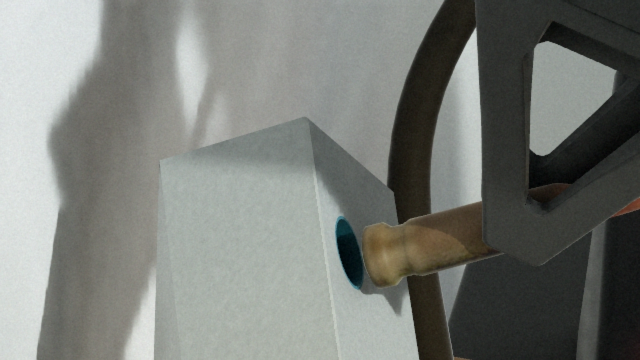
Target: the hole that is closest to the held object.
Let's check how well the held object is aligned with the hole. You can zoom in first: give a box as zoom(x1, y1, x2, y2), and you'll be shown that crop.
zoom(320, 130, 550, 360)
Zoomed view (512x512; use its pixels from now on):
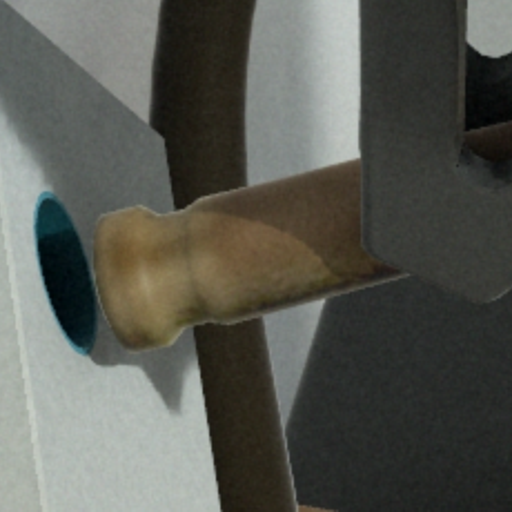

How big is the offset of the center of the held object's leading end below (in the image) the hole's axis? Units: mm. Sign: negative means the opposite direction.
2.6

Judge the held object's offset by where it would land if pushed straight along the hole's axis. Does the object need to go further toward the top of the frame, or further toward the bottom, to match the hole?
Further toward the top

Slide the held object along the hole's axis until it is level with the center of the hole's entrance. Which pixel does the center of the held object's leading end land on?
(75, 295)

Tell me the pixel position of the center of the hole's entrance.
(65, 273)

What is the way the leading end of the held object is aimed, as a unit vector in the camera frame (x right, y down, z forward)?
[-0.91, 0.25, 0.32]

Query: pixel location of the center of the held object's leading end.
(109, 286)

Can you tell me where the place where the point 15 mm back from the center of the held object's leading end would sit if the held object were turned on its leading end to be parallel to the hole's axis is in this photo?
(240, 249)

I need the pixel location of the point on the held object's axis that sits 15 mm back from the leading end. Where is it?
(241, 252)
